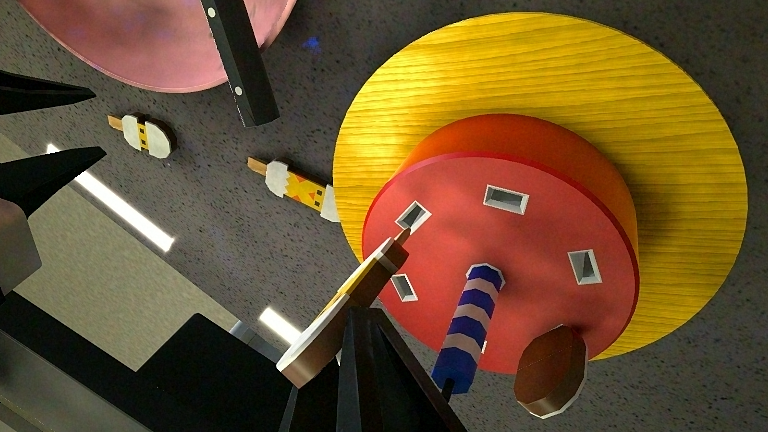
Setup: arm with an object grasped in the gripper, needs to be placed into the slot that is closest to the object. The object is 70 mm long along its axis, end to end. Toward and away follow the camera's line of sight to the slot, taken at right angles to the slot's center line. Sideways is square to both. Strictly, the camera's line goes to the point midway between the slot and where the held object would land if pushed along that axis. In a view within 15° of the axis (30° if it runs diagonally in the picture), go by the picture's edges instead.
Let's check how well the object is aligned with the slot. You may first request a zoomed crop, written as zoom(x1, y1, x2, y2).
zoom(350, 190, 470, 310)
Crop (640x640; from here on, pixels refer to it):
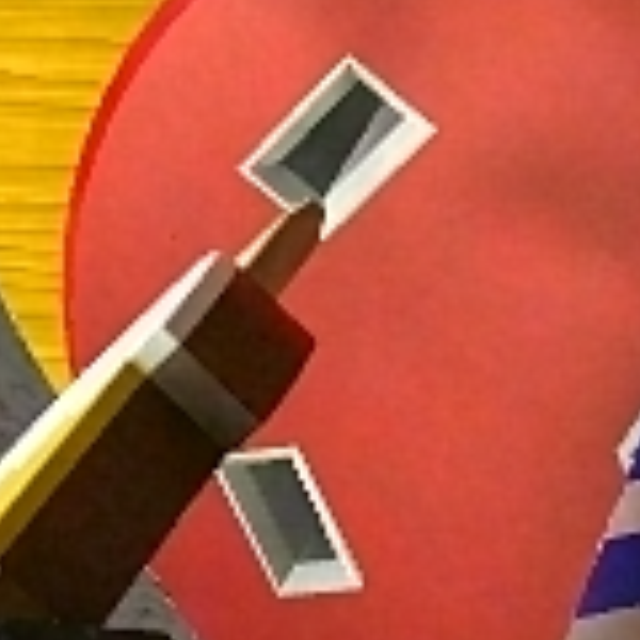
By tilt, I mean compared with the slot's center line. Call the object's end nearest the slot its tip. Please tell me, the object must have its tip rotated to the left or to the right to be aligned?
To the left.
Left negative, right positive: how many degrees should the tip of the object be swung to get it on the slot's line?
-3.8°
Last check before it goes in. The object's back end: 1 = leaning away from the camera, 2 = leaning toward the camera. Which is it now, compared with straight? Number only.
2
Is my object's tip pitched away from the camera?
Yes.
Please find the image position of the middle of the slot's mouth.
(335, 149)
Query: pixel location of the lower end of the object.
(288, 233)
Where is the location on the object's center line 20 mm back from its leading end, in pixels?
(162, 393)
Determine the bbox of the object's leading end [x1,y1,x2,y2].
[246, 194, 331, 272]
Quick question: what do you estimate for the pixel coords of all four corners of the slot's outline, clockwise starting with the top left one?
(351, 73), (416, 128), (320, 222), (257, 170)
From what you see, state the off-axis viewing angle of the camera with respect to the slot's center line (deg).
37.8
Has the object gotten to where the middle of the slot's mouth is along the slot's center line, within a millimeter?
No
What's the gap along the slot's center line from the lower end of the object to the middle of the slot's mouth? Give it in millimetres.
10.8 mm
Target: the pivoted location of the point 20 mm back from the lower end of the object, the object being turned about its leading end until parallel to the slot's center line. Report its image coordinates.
(177, 411)
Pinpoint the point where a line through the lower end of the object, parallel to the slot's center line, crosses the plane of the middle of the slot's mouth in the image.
(340, 150)
